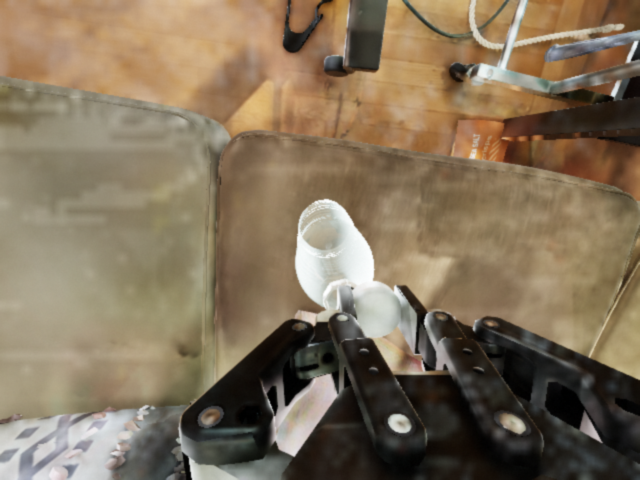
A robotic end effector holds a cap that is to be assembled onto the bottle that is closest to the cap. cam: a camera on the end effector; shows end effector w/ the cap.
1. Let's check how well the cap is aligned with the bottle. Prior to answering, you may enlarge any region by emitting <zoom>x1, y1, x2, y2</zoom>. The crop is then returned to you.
<zoom>310, 210, 480, 380</zoom>
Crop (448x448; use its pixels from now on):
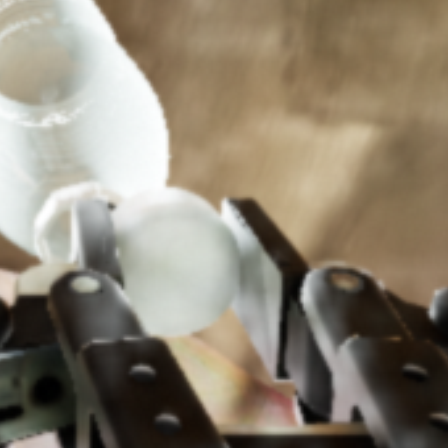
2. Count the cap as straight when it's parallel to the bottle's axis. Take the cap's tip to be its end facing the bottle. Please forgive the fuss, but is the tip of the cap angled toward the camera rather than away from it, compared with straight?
No
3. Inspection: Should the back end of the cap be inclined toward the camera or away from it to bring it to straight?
The back end should be inclined 9° away from the camera.
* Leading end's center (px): x=162, y=250
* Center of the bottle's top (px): x=89, y=245
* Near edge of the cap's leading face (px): x=142, y=189
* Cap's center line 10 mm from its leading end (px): x=171, y=269
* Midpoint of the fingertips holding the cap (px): x=160, y=239
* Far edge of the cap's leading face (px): x=181, y=310
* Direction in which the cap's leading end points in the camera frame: [-0.01, -0.15, 0.99]
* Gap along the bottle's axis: 5.0 mm
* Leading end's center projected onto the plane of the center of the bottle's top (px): x=157, y=239
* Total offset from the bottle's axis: 15.6 mm
